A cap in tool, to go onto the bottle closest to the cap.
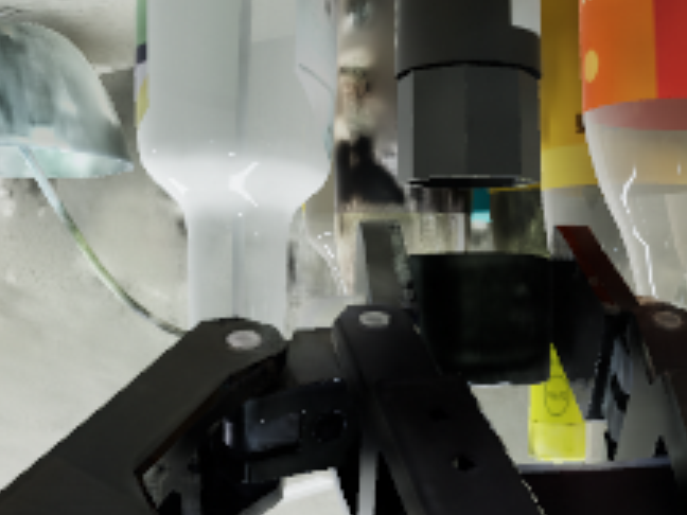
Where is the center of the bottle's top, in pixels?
(468, 182)
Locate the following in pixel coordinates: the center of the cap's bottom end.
(468, 260)
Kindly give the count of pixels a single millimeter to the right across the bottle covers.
5.0
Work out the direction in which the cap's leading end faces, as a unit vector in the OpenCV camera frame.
[0.01, -0.98, 0.18]
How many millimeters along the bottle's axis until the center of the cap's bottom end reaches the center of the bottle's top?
15.3 mm
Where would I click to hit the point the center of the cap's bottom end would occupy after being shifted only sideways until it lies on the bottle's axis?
(469, 260)
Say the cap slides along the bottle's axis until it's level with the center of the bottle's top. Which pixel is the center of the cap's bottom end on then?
(467, 183)
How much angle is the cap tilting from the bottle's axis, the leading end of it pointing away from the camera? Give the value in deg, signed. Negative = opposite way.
5
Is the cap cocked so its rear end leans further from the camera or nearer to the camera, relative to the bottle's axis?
Nearer
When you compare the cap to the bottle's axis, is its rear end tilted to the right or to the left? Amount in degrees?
Right, 1°
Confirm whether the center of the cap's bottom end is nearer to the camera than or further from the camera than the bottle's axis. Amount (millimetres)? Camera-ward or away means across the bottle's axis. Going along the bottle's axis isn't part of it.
Hard to tell from this view: probably between 16.0 mm nearer and 13.0 mm further. A closer look or another angle would help.
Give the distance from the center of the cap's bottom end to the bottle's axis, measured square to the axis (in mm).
0.2 mm
